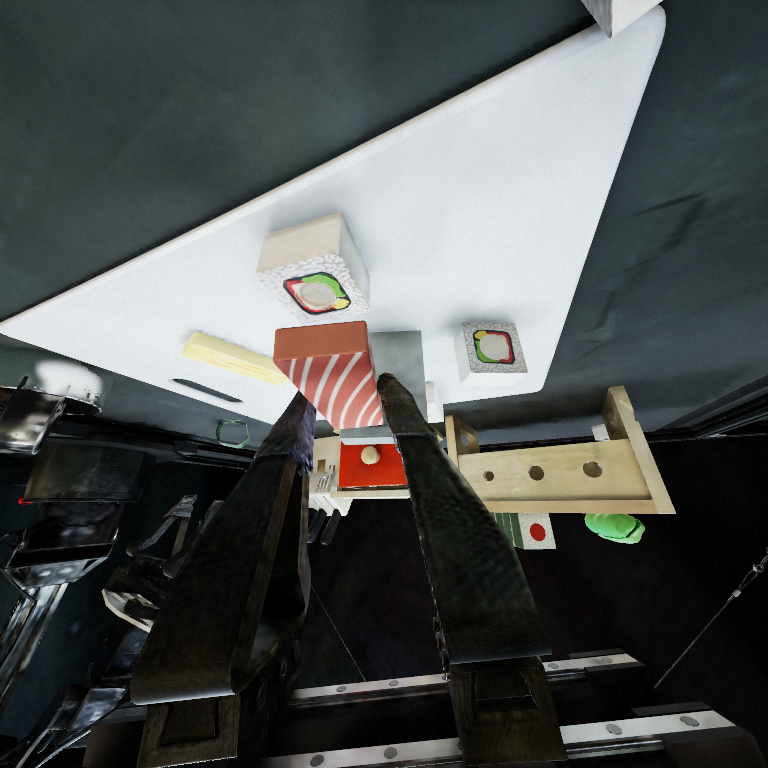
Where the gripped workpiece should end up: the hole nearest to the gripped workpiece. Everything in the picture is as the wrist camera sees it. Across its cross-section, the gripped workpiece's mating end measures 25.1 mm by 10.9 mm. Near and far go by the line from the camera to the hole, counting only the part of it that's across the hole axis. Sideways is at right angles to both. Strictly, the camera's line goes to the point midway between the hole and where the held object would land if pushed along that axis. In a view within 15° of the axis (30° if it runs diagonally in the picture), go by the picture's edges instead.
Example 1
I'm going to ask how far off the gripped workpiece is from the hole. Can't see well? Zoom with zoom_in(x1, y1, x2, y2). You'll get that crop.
zoom_in(280, 290, 450, 460)
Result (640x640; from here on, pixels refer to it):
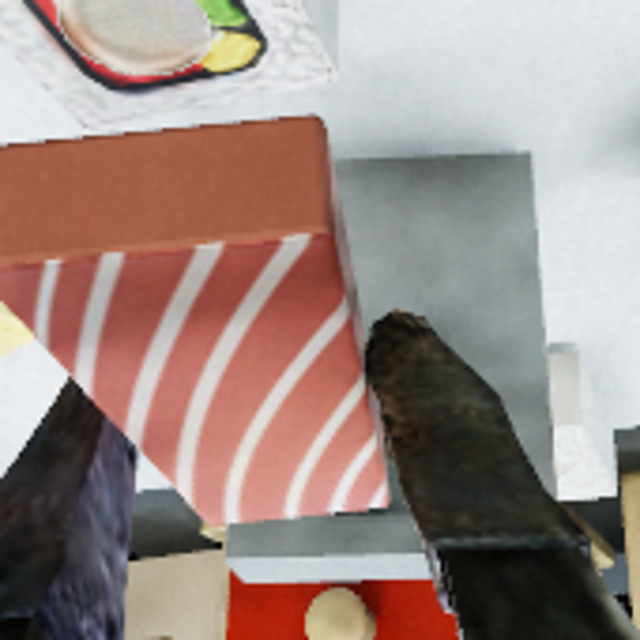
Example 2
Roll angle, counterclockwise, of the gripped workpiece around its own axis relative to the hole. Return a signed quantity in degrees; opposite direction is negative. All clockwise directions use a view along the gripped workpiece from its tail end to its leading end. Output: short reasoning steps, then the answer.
Across its leading end, its midline runs from (206, 489) to (387, 470)
Matched to the hole, that would run from (206, 481) to (387, 477)
So it's rolled about 5° counterclockwise
Answer: 5
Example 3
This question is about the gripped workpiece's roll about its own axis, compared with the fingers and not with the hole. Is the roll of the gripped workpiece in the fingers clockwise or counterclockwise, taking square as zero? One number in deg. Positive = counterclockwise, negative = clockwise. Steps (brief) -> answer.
Across its leading end, its midline runs from (206, 489) to (387, 470)
Square in the fingers, that would run from (206, 489) to (387, 470)
So it's rolled about 0°
Answer: 0
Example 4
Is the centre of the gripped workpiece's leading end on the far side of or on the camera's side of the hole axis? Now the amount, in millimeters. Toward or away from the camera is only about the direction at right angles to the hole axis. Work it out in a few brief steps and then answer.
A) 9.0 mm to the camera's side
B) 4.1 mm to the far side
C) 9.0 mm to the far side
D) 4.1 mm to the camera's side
Leading end at (296, 479), hole at (365, 476)
Gap along the axis ≈ 23.9 mm
Pushed straight in, it lands at (318, 521)
Its miss has a component of 24.7 px towards the camera
Scale that way ≈ 6.04 px/mm
Offset = 24.7 / 6.04 = 4.1 mm
Answer: D
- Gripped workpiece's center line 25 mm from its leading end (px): (267, 420)
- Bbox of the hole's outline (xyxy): [281, 436, 450, 517]
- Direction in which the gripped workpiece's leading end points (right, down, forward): [0.05, 0.39, 0.92]
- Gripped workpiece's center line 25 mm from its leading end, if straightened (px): (265, 418)
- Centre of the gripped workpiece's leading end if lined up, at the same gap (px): (351, 427)
